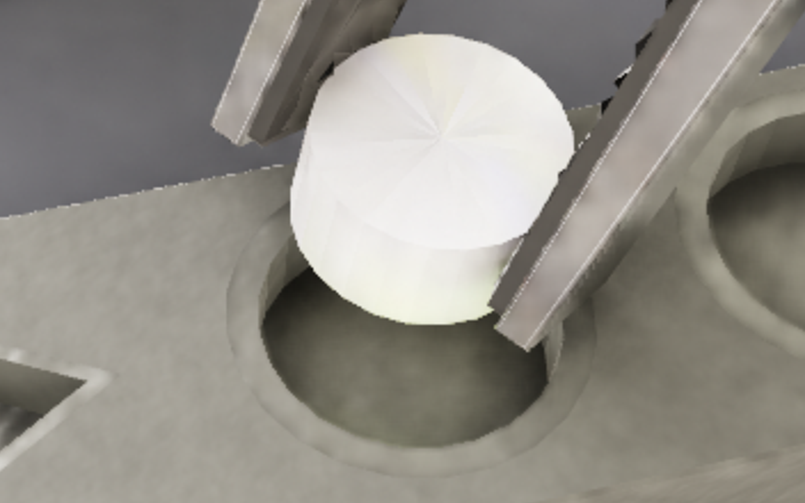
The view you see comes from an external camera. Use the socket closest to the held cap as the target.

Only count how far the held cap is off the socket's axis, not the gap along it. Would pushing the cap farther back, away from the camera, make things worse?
Yes
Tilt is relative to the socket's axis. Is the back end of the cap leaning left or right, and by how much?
Right, 3°
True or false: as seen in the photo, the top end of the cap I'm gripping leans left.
False
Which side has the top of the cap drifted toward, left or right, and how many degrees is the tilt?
Right, 3°
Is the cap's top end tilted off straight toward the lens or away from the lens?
Toward the lens, 2 degrees.
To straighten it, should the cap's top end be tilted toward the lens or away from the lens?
Away from the lens, 2 degrees.
